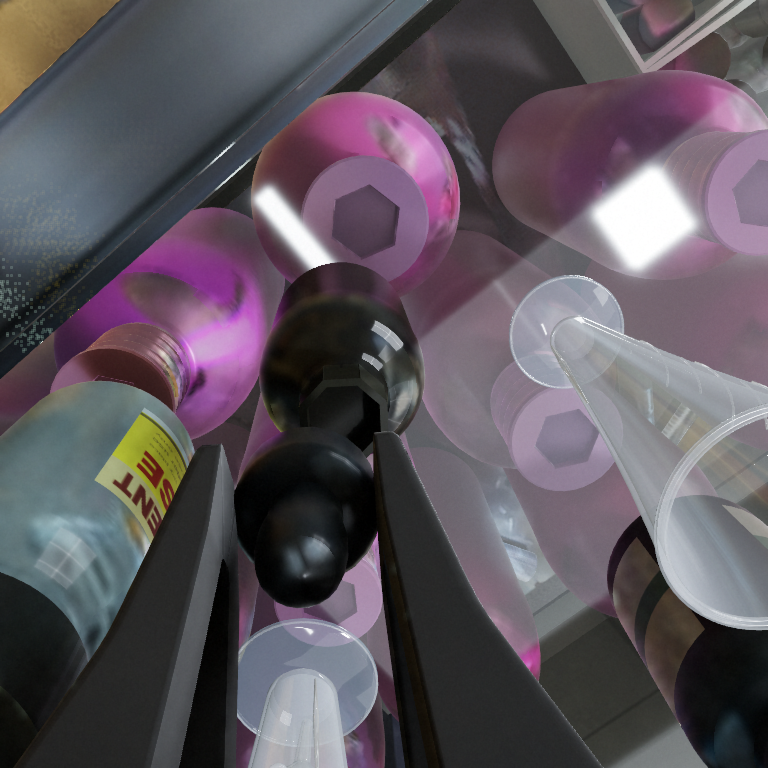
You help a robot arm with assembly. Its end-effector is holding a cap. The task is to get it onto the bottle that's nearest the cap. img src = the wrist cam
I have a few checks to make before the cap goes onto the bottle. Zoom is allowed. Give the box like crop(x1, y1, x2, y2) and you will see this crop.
crop(100, 310, 550, 760)
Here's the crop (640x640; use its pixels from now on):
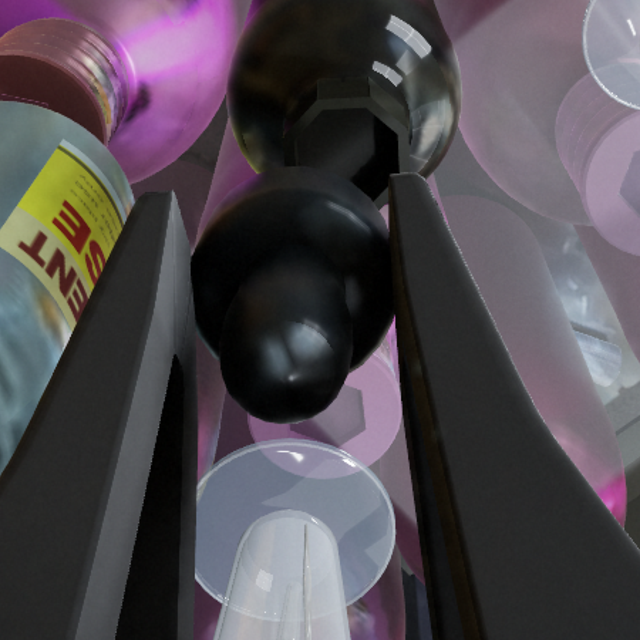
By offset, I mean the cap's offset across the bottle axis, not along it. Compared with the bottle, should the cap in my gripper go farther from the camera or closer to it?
It should go closer to the camera.
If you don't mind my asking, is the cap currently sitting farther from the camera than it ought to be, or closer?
farther
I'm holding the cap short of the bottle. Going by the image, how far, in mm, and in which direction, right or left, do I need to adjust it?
6 mm, right
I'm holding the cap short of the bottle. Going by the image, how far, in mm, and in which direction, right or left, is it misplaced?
6 mm, left
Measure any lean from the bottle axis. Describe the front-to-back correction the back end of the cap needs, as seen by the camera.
Leaning away from the camera
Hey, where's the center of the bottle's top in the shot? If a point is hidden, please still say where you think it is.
(346, 157)
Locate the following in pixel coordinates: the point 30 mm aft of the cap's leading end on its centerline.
(285, 358)
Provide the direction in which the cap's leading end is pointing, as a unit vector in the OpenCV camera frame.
[-0.06, -0.16, 0.99]
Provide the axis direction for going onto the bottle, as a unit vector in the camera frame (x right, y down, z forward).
[-0.06, -0.30, 0.95]
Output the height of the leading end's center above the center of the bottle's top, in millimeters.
18 mm
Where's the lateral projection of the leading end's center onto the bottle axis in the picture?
(348, 214)
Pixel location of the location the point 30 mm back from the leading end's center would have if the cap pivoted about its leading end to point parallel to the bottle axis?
(285, 406)
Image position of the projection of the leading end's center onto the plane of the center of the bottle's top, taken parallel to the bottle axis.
(301, 197)
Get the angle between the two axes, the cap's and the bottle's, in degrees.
9°
